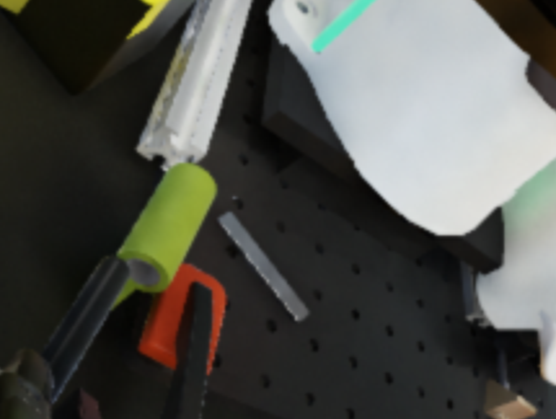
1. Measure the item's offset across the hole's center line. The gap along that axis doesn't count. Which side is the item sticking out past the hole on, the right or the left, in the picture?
left
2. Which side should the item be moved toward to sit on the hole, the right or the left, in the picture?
right
